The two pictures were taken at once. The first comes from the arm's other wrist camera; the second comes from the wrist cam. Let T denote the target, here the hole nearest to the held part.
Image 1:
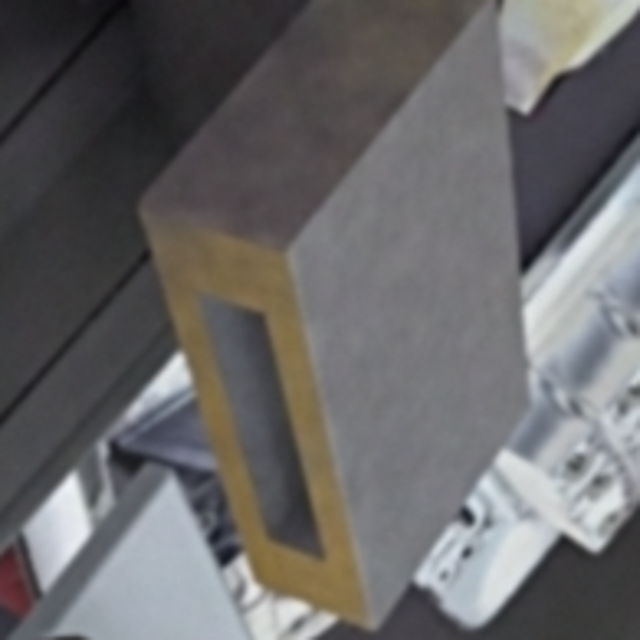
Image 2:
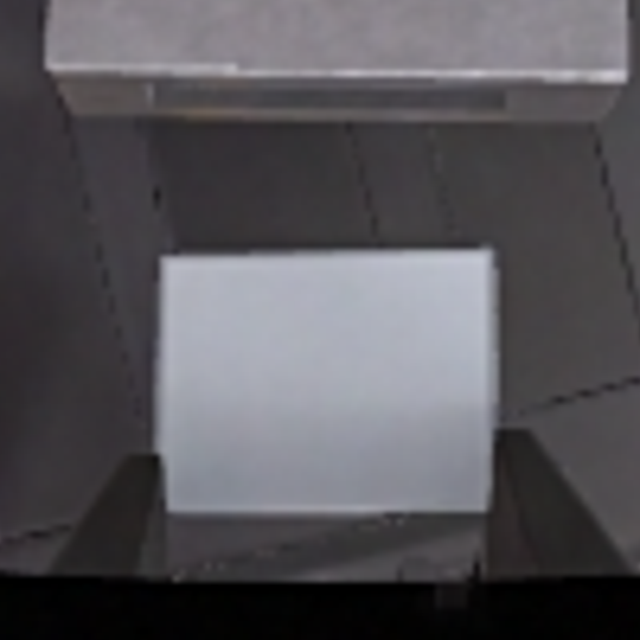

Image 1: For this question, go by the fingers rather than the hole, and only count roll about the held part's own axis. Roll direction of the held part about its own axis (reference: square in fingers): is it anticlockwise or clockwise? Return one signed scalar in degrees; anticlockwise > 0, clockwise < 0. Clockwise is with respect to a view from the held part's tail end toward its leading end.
8
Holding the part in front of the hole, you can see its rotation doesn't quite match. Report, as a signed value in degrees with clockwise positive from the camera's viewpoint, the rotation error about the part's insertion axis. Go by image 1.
-7 degrees
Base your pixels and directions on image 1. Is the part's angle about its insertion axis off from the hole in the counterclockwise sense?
Yes.
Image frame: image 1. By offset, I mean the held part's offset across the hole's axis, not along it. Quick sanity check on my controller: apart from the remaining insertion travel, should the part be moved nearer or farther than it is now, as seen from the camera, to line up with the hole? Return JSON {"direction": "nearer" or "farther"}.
{"direction": "farther"}
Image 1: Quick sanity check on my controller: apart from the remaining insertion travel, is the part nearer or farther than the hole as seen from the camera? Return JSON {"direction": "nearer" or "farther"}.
{"direction": "nearer"}
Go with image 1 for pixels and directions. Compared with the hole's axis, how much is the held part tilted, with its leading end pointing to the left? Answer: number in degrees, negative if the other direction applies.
0
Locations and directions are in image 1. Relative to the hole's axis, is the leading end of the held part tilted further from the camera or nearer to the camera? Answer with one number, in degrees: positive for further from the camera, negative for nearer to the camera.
0
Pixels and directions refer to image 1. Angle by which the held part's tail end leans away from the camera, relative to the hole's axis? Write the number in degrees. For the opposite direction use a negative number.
0
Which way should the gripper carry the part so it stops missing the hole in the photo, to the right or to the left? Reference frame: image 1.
It should carry it to the left.
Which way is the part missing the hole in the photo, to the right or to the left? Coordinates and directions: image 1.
It's missing it to the right.
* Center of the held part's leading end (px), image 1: [215, 579]
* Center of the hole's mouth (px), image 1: [266, 437]
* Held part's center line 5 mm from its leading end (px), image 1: [182, 624]
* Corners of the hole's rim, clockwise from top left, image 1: [195, 291], [264, 313], [326, 562], [267, 539]
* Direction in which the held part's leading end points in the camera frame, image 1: [0.55, -0.76, 0.35]
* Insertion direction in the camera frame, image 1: [0.55, -0.76, 0.36]
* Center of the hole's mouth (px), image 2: [329, 98]
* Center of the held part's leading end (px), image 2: [327, 255]
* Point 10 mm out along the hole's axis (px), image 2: [328, 211]
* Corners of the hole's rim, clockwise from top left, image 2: [144, 85], [514, 90], [507, 111], [151, 106]
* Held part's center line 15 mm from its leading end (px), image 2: [326, 439]
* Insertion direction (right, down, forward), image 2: [0.01, -0.97, 0.26]
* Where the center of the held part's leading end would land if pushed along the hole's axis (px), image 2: [330, 84]
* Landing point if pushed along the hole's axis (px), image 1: [309, 452]
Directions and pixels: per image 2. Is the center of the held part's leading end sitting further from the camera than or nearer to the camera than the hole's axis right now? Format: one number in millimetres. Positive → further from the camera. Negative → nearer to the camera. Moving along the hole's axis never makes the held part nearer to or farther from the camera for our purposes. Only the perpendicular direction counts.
-4.5
